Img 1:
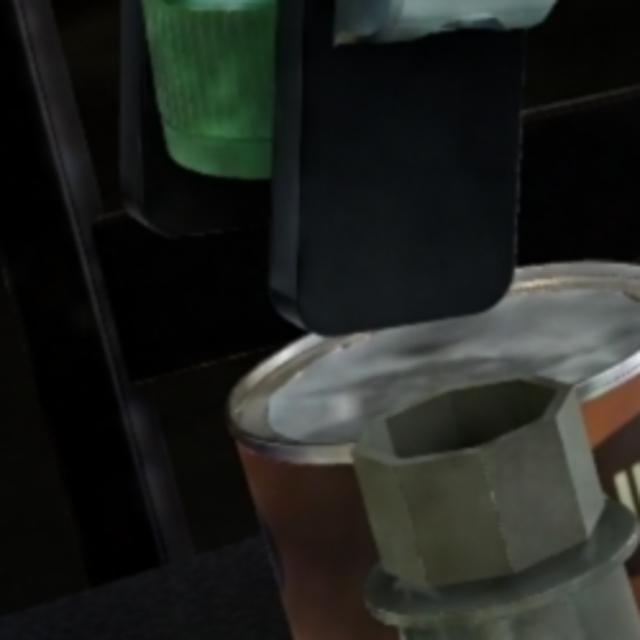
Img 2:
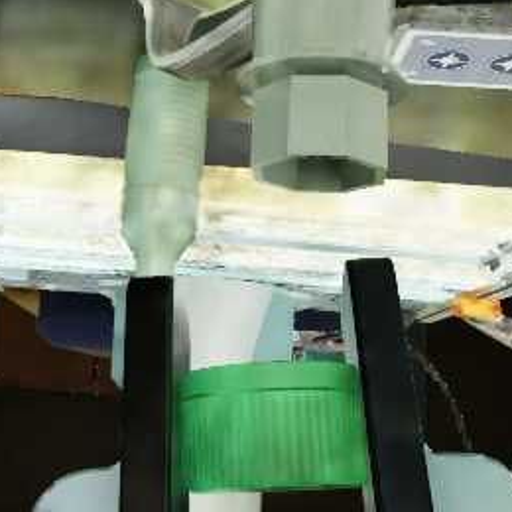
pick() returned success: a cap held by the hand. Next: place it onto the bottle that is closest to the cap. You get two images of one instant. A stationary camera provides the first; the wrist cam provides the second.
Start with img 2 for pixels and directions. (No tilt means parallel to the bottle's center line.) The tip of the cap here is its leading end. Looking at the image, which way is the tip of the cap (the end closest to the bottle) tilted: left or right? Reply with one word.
left

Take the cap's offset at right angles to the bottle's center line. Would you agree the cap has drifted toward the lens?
No

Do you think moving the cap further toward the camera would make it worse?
No

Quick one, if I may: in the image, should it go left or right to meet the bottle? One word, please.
right

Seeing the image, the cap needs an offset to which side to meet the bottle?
The right

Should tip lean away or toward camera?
toward

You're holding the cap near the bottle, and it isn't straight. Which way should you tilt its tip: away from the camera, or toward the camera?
toward

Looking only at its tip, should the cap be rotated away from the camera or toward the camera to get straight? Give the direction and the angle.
Toward the camera, 4°
